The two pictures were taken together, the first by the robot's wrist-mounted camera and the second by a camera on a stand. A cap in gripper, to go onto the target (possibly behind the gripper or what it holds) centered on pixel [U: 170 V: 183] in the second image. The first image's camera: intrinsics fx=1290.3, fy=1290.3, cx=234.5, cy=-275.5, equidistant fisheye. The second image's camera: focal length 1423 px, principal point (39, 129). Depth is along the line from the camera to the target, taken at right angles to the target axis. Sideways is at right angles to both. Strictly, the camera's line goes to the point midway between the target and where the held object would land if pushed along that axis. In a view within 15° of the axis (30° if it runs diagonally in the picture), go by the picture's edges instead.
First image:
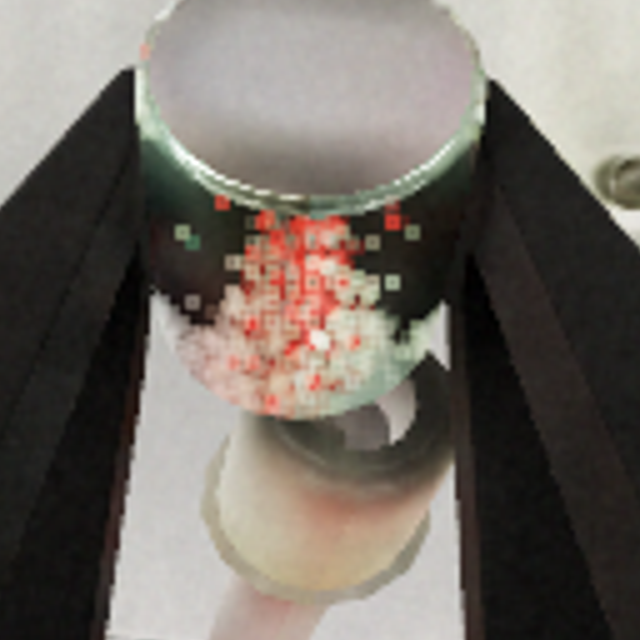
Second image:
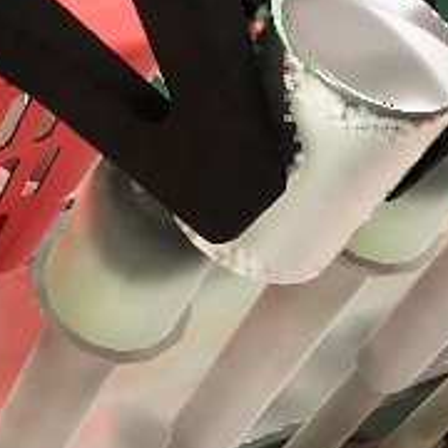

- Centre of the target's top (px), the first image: (360, 397)
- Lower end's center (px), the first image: (299, 292)
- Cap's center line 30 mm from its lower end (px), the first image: (310, 84)
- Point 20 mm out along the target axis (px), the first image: (406, 288)
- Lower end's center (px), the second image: (251, 202)
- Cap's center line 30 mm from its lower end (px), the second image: (366, 45)
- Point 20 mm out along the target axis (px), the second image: (221, 85)
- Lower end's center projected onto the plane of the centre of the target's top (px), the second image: (240, 220)
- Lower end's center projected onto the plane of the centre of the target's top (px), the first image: (293, 313)
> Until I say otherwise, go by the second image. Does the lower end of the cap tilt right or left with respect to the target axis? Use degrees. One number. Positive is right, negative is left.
-4
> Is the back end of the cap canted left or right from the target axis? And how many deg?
Right, 4°
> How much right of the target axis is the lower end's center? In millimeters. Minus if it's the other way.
10.5
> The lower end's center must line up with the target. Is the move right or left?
Left
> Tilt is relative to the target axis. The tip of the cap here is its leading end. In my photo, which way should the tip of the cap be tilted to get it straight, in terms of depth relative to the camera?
Away from the camera
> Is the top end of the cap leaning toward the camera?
No
